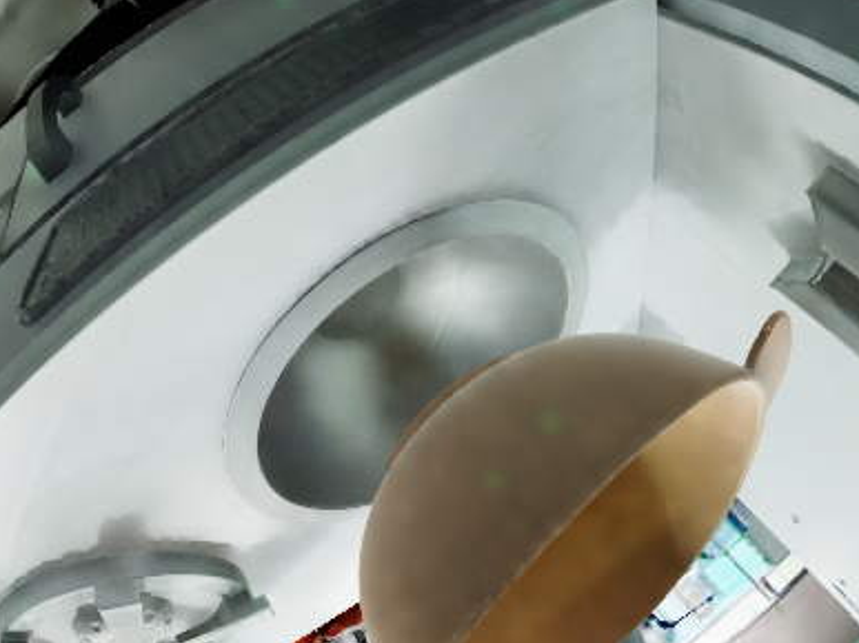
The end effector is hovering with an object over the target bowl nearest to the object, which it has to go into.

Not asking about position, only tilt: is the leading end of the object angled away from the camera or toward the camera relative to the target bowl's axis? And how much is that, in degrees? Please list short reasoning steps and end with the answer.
If it were straight, the object would be seen about 70° from end-on
It's seen about 56° from end-on
Its rear end leans 70 - 56 = 14° toward the camera, so its leading end points away from the camera
=> away, 14 degrees
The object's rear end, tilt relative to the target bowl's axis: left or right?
right
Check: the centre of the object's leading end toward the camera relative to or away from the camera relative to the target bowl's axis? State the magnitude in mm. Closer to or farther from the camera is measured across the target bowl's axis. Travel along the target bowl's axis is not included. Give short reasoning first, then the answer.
Leading end at [485, 461], target bowl at [431, 395]
Gap along the axis ≈ 45.4 mm
Pushed straight in, it lands at [406, 364]
Its miss has a component of 39.2 px toward the camera
Scale that way ≈ 1.43 px/mm
Offset = 39.2 / 1.43 = 27.4 mm
=> toward, 27.4 mm
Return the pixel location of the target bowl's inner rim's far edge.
[474, 448]
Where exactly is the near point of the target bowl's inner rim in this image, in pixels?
[351, 292]
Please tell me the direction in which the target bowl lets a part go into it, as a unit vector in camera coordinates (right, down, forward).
[-0.56, -0.59, 0.58]
